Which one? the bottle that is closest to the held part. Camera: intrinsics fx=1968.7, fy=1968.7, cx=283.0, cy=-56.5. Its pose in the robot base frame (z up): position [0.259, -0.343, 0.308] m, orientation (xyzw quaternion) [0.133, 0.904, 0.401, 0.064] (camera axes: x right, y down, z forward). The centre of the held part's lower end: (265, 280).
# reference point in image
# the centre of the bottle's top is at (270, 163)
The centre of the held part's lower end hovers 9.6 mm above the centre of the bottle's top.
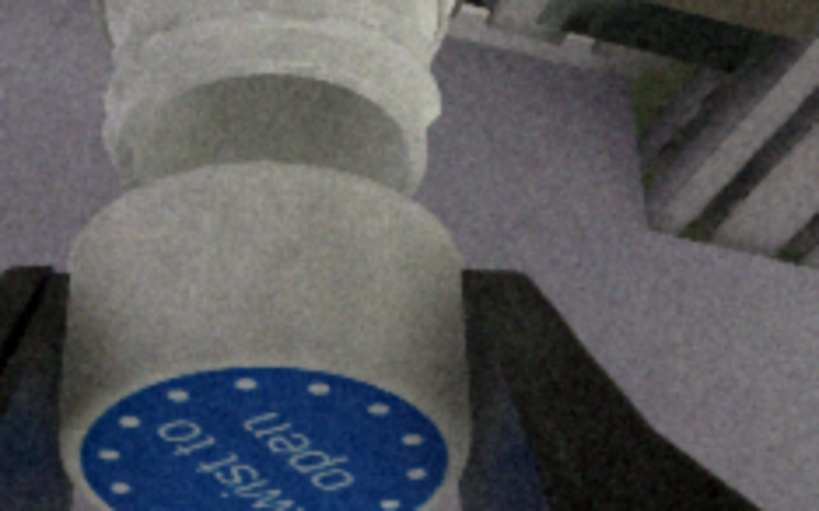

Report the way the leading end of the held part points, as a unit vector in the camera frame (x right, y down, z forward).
[0.00, -0.73, 0.69]
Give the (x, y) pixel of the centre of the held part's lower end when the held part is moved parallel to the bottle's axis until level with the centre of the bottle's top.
(267, 178)
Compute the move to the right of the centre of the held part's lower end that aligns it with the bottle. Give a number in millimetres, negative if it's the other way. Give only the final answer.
0.2
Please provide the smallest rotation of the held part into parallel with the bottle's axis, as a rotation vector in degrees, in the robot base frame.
[-1, 1, 0]
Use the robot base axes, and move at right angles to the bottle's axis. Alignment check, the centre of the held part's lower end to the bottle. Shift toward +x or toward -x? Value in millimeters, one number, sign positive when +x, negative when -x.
-0.8
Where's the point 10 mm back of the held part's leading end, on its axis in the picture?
(264, 396)
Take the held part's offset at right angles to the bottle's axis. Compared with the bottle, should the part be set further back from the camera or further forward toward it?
Further forward
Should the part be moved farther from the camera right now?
No
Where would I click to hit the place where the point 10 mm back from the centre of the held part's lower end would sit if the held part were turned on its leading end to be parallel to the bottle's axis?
(263, 397)
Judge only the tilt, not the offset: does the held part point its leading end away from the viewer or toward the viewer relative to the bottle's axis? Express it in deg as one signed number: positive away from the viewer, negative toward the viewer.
1
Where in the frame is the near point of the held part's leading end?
(267, 160)
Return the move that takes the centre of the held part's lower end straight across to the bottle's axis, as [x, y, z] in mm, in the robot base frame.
[-0.8, -1.9, 0.0]
